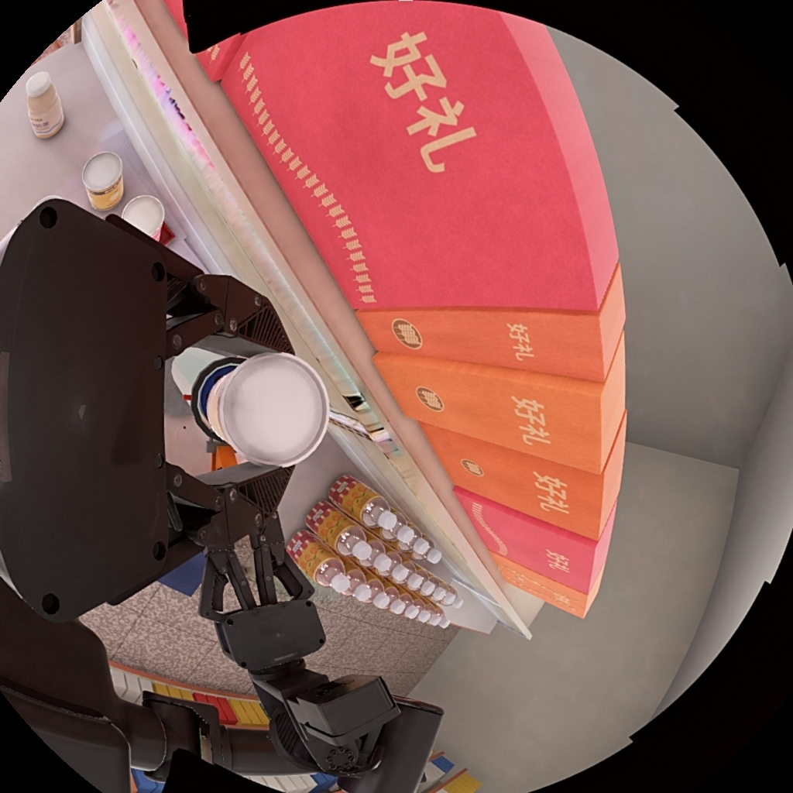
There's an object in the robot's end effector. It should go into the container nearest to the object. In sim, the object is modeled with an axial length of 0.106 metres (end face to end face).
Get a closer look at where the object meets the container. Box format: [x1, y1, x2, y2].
[150, 300, 330, 480]
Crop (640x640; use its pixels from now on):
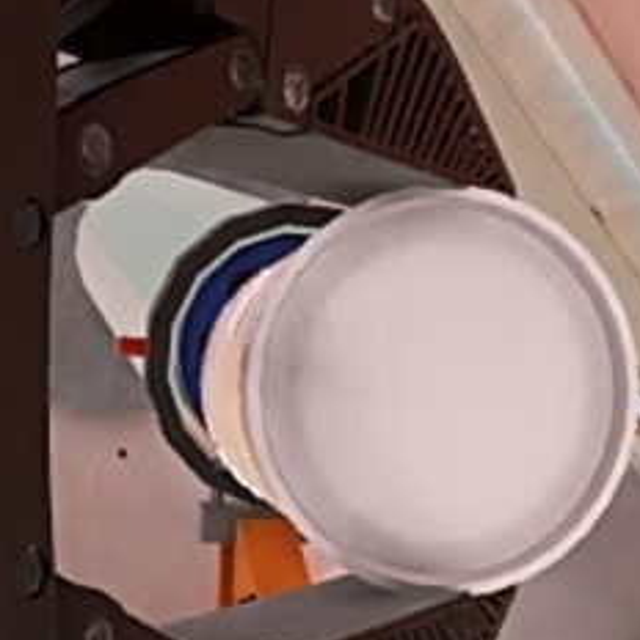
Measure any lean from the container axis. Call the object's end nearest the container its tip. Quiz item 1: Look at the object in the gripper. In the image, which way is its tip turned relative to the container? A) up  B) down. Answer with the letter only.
B
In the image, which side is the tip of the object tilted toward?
Right
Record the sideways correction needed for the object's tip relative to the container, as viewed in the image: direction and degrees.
Left, 5°
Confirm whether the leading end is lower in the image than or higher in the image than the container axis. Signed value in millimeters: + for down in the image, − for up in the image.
0.5
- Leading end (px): [330, 385]
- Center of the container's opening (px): [296, 359]
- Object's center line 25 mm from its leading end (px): [350, 386]
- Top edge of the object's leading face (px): [313, 252]
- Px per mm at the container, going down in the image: 3.9
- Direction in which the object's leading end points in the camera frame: [-0.58, 0.02, 0.81]
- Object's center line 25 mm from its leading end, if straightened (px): [363, 409]
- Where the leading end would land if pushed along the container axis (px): [298, 361]
